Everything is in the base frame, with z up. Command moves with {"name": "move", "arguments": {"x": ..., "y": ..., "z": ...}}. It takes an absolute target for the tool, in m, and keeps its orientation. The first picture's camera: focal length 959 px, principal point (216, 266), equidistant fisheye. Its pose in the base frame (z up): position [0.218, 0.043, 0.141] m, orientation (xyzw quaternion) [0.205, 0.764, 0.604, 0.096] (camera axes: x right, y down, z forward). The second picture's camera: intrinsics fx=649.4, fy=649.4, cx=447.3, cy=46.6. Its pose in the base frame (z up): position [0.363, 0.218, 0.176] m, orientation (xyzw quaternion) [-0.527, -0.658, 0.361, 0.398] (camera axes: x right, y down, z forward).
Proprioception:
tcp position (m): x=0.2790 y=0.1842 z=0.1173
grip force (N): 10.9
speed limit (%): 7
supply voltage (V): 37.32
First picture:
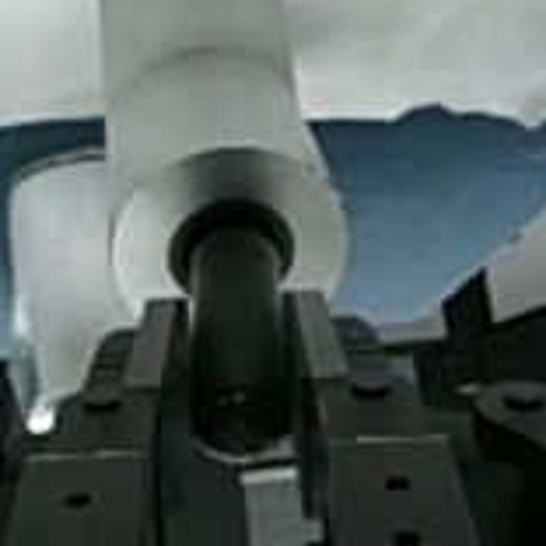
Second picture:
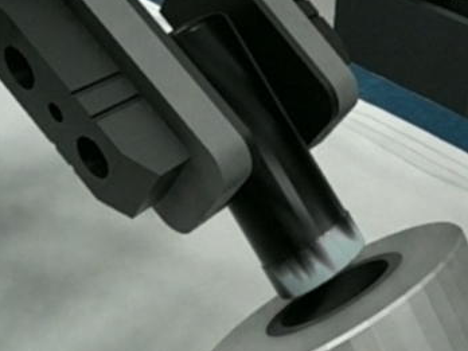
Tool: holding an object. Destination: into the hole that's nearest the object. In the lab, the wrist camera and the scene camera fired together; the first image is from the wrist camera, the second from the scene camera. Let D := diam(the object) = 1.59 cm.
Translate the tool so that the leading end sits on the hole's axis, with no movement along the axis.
{"name": "move", "arguments": {"x": 0.2793, "y": 0.1844, "z": 0.1176}}

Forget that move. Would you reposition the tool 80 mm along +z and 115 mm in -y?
{"name": "move", "arguments": {"x": 0.2790, "y": 0.0692, "z": 0.1973}}
